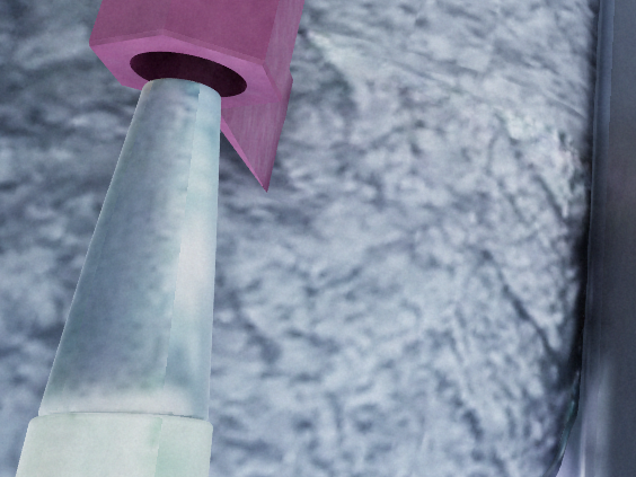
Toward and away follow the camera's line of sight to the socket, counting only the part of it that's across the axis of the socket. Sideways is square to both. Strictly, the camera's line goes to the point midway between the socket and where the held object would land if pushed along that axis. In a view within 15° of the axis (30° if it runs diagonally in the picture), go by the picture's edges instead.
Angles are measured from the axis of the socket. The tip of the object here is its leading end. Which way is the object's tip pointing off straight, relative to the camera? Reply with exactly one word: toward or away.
away
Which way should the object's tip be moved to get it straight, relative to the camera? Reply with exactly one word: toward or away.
toward
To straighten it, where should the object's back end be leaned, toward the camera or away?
It should be leaned away from the camera.
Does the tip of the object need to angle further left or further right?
Further right
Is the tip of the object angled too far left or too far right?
Too far left
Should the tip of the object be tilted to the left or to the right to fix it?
The tip should be tilted to the right.
